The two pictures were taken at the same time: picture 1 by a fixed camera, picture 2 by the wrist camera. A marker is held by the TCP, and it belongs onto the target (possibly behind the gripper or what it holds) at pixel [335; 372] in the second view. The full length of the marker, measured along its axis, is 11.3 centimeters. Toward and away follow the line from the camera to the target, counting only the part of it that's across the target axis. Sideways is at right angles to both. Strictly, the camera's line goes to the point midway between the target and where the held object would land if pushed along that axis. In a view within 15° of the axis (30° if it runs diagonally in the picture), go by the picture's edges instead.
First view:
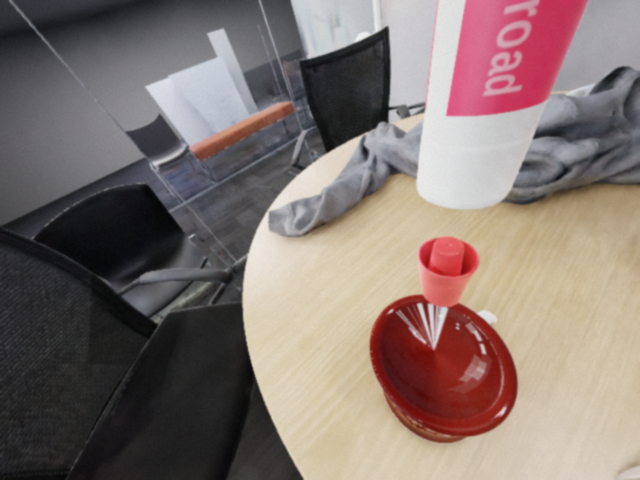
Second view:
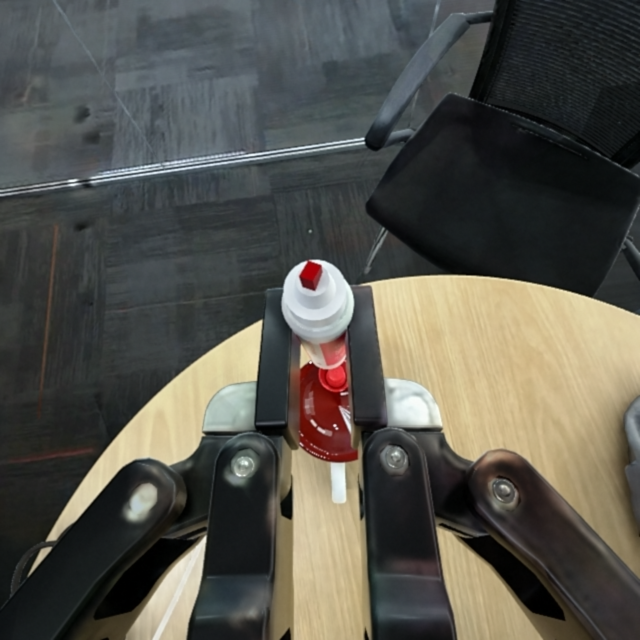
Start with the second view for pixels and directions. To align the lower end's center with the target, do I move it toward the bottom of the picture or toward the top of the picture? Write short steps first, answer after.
Lower end at (327, 349), target at (335, 372)
Gap along the axis ≈ 27.3 mm
Pushed straight on, it lands at (329, 361)
Its miss has a component of 11.1 px toward the top of the picture
Scale that way ≈ 1.83 px/mm
Offset = 11.1 / 1.83 = 6.1 mm
=> Down
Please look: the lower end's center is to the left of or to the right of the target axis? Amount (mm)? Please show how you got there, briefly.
Lower end at (327, 349), target at (335, 372)
Gap along the axis ≈ 27.3 mm
Pushed straight on, it lands at (329, 361)
Its miss has a component of 6.4 px to the left
Scale that way ≈ 1.85 px/mm
Offset = 6.4 / 1.85 = 3.5 mm
=> 3.5 mm left
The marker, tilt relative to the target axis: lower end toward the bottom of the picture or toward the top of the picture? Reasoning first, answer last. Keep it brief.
Lower end at (327, 349)
50 mm back along its center line: (323, 331)
If it were straight, that would be at (323, 316)
The difference has a component of 15.0 px toward the bottom of the picture
At about 2.81 px/mm, that's 15.0 / 2.81 = 5.3 mm
Its top leans asin(5.3 / 50) = 6° that way, so its lower end points toward the top of the picture
=> Up
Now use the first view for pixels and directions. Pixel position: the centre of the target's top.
(448, 245)
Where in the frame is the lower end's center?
(458, 188)
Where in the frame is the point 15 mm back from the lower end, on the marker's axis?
(476, 116)
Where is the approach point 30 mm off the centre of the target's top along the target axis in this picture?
(463, 161)
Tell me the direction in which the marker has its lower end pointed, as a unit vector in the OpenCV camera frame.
[0.20, 0.74, 0.65]
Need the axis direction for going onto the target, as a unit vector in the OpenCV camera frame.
[0.28, 0.69, 0.67]
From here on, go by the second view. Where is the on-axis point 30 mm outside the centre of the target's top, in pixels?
(335, 361)
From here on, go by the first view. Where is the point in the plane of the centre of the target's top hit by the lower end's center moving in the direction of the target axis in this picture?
(445, 261)
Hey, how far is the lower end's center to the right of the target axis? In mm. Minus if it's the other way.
-0.1
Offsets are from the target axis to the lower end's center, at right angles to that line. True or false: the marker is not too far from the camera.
True
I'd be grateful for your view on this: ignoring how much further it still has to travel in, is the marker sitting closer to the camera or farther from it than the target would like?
closer
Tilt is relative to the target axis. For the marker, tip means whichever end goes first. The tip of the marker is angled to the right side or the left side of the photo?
It is angled to the left side.
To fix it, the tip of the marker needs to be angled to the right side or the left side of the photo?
It needs to be angled to the right side.
